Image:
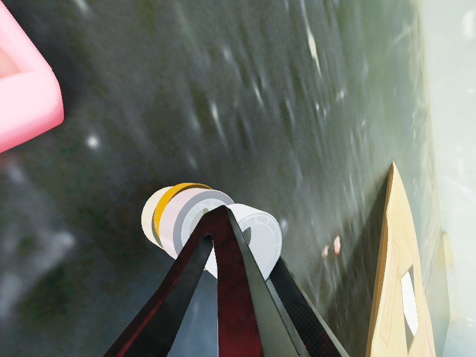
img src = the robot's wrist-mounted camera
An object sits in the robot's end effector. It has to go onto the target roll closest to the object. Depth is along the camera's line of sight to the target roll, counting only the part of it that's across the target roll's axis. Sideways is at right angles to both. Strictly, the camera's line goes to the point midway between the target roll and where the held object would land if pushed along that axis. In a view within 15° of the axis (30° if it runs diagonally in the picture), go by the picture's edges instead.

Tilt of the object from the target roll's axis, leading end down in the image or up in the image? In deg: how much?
6 deg up

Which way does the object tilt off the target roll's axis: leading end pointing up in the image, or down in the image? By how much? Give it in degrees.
6 deg up

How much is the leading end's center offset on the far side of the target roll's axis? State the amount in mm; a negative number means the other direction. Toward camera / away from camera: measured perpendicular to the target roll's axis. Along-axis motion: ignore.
3.1

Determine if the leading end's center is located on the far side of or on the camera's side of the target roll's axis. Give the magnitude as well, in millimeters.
3.1 mm to the far side

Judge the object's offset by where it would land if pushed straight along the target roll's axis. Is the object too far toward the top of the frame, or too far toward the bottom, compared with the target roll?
Too far toward the bottom

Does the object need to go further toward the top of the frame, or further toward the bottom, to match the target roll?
Further toward the top

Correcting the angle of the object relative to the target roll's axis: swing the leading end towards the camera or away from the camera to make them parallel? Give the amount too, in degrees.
1 deg towards
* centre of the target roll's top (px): (210, 229)
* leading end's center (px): (231, 239)
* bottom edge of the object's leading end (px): (216, 275)
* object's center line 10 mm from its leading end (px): (244, 246)
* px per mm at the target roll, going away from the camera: 1.5
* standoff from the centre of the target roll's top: 16.3 mm
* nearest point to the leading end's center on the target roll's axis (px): (228, 236)
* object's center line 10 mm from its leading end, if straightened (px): (245, 244)
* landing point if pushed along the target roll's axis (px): (213, 232)
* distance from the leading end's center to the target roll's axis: 3.2 mm
